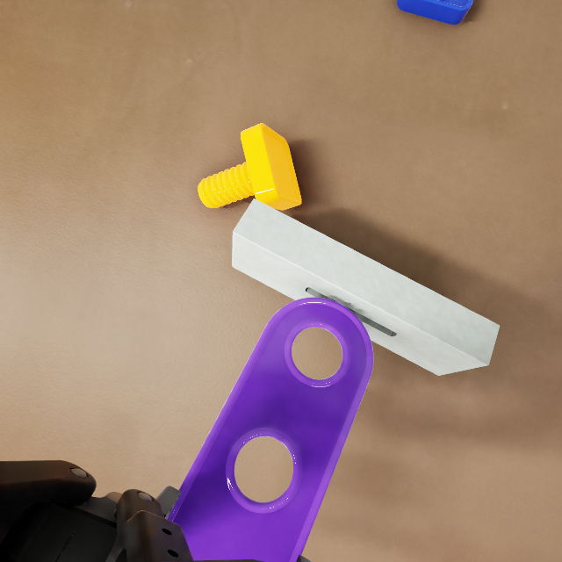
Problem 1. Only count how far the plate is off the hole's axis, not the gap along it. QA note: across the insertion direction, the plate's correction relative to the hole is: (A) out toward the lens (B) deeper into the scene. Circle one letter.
B
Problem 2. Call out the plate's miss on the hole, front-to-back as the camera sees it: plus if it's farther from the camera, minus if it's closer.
-10 mm
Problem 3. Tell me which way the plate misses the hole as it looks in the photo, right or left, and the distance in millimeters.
Left, 6 millimeters
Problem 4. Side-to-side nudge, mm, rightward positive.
6 mm
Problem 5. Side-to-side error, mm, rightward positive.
-6 mm
